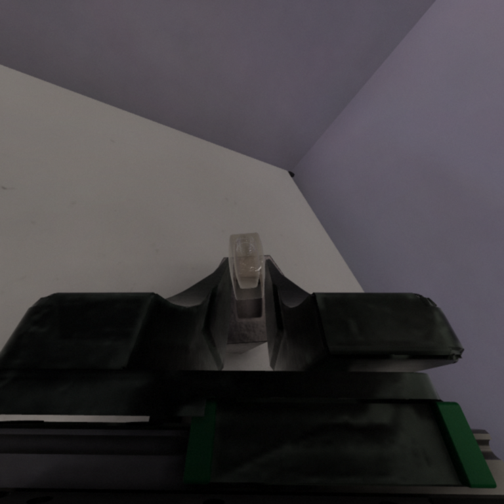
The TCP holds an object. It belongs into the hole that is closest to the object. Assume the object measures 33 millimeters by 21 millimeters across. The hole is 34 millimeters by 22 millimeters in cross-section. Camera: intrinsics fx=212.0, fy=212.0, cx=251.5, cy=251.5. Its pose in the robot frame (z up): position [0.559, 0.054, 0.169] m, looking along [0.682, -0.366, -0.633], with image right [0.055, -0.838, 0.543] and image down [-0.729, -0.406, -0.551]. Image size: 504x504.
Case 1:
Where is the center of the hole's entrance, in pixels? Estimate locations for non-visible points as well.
[248, 296]
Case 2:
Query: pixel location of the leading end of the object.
[247, 277]
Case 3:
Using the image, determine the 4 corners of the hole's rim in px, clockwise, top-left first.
[235, 277], [260, 276], [263, 317], [236, 318]
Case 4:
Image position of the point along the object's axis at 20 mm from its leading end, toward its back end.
[246, 264]
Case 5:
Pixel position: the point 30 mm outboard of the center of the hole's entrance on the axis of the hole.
[248, 292]
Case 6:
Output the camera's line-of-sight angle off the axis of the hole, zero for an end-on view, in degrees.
6
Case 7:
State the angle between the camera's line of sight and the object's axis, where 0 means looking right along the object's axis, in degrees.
26
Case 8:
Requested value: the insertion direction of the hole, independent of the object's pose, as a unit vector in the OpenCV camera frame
[-0.01, 0.30, 0.95]
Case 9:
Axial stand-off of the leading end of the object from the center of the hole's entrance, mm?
Unclear from nearly end-on: about 24 to 43 mm. A side view would settle it.
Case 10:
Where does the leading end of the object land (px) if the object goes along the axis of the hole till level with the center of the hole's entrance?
[248, 284]
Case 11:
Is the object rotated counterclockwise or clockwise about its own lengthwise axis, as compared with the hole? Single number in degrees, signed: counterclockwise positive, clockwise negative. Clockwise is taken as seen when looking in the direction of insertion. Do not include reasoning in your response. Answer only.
2
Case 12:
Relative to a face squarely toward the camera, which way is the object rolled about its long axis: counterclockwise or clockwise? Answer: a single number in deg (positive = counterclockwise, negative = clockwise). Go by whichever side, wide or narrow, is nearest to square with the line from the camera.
1
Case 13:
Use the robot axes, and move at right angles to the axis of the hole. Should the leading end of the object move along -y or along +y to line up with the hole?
-y
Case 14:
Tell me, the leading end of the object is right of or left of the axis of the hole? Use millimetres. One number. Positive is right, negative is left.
-0.8
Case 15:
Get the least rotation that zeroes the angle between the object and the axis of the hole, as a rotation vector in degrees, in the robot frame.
[2, -13, 9]
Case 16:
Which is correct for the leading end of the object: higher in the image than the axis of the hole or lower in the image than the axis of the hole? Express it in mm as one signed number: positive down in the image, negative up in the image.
-10.5
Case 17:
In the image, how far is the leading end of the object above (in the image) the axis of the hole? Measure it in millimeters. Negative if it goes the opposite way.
10.5
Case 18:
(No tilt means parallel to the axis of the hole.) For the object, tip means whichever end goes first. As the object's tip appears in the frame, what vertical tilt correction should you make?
Tip tilted up
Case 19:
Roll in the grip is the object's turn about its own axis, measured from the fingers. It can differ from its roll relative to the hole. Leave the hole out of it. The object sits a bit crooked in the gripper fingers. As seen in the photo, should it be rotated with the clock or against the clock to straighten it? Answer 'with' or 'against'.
with
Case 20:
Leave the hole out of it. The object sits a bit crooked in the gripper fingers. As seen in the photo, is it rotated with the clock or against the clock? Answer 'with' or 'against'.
against
